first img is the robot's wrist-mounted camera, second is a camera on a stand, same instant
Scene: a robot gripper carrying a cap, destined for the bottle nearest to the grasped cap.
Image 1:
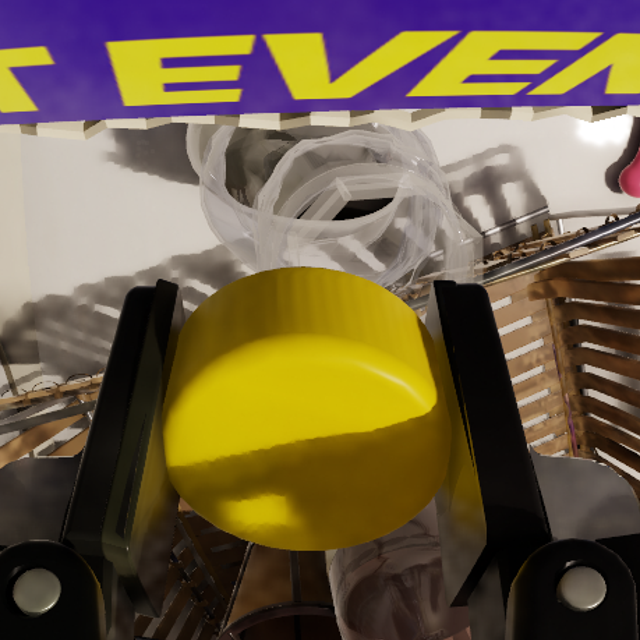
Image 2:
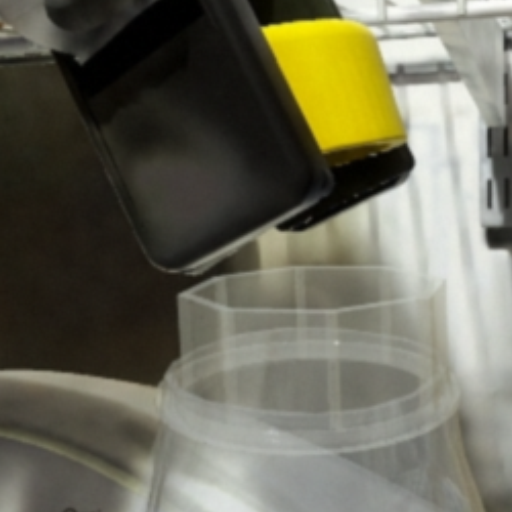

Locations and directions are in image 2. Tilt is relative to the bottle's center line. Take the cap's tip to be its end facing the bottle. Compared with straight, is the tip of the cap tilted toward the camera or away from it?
The tip is tilted 8° toward the camera.
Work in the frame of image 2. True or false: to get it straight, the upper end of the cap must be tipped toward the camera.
True
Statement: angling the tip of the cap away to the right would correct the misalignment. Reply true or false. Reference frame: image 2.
false
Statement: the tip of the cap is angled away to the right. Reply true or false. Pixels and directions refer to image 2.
true
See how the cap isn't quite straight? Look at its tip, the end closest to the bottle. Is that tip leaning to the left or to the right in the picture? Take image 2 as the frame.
Right
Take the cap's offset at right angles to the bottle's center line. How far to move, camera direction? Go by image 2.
15.2 mm toward the camera.
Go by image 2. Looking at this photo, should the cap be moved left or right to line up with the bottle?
It should be moved right.
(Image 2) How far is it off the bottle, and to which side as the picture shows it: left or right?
4.6 mm to the left
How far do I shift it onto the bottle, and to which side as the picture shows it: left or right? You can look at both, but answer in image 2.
4.6 mm to the right
